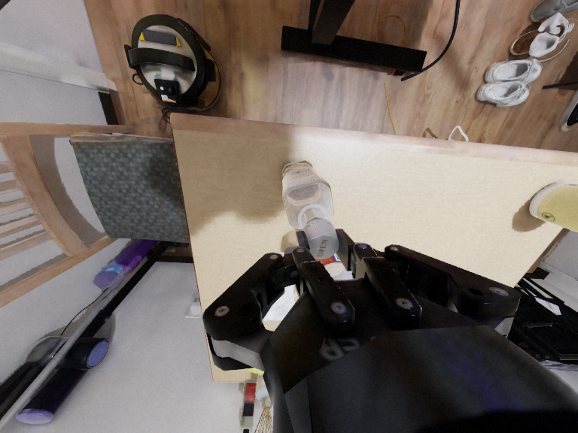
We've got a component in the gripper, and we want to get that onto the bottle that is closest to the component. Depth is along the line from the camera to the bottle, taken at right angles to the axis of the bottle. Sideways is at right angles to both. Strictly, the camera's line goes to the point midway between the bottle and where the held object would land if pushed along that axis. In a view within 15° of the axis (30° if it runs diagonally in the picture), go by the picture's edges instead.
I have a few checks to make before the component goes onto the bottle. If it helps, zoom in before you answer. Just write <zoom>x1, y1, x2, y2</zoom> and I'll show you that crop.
<zoom>270, 160, 370, 260</zoom>
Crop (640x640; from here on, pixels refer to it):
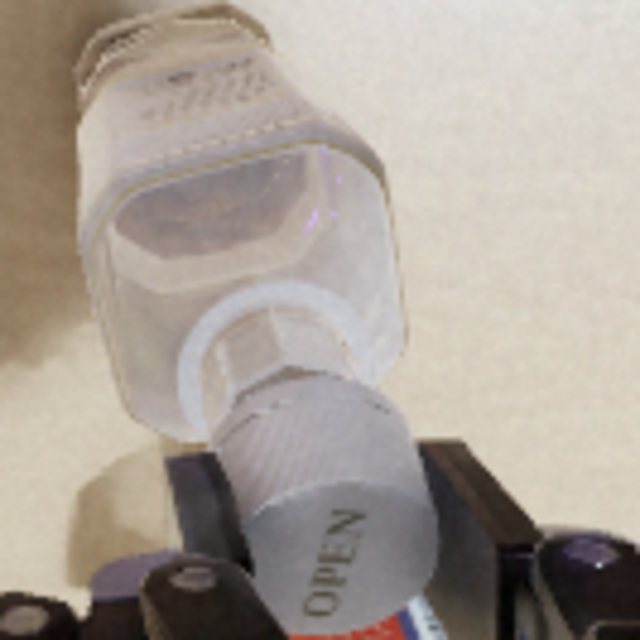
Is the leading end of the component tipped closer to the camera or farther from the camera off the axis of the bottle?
Closer
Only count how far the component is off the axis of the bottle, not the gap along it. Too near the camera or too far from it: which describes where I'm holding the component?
Too far from it.
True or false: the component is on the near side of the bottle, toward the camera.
False
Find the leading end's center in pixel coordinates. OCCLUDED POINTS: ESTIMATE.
(306, 460)
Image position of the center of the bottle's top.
(296, 432)
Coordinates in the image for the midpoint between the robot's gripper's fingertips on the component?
(312, 510)
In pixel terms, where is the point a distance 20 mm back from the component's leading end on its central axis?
(333, 557)
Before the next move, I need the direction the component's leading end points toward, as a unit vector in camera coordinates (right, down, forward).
[-0.05, -0.59, 0.81]
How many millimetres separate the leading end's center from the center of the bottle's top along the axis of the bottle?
4.0 mm
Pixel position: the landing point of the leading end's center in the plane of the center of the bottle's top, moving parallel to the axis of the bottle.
(301, 447)
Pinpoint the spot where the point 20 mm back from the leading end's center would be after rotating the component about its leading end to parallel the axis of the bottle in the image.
(333, 536)
